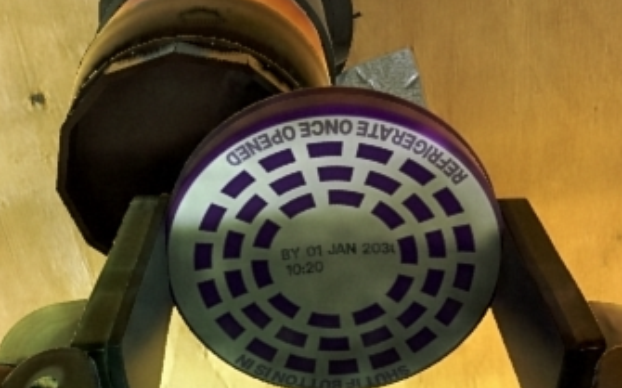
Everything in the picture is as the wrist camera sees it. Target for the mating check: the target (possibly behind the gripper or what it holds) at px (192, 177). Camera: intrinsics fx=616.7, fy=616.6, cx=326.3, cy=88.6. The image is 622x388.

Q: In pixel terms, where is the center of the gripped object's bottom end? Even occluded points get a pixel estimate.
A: [333, 237]
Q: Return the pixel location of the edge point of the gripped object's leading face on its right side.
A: [496, 243]
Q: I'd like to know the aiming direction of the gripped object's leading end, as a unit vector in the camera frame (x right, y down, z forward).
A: [-0.02, -0.37, 0.93]
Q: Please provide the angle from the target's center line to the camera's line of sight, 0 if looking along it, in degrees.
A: 30°
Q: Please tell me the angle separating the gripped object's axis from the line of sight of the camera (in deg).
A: 35°
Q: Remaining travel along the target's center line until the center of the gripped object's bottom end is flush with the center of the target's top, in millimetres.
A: 20.2 mm
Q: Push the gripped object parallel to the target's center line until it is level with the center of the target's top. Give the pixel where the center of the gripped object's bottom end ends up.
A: [324, 186]
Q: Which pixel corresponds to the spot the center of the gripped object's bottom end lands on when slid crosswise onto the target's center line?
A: [181, 229]
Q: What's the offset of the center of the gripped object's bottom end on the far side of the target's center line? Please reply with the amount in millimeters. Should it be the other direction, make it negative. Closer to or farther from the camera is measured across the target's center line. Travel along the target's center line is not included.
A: 2.4
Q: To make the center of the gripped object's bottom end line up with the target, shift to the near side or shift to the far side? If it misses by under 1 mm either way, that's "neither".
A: near side
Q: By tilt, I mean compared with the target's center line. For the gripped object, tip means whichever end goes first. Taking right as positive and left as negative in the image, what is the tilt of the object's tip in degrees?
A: 4°
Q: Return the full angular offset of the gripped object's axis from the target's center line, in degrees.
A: 4°
